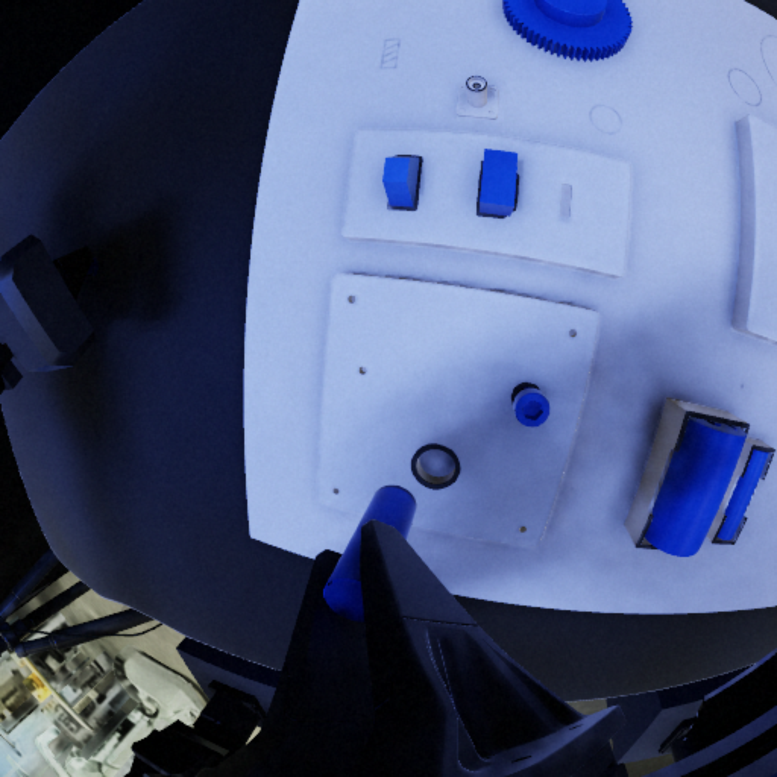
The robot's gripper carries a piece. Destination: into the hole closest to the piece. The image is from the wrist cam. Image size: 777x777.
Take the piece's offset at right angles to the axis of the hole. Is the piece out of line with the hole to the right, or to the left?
left
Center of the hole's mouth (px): (435, 467)
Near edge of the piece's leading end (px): (401, 485)
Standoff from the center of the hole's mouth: 34.3 mm
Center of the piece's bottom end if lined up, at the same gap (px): (422, 507)
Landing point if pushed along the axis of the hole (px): (412, 464)
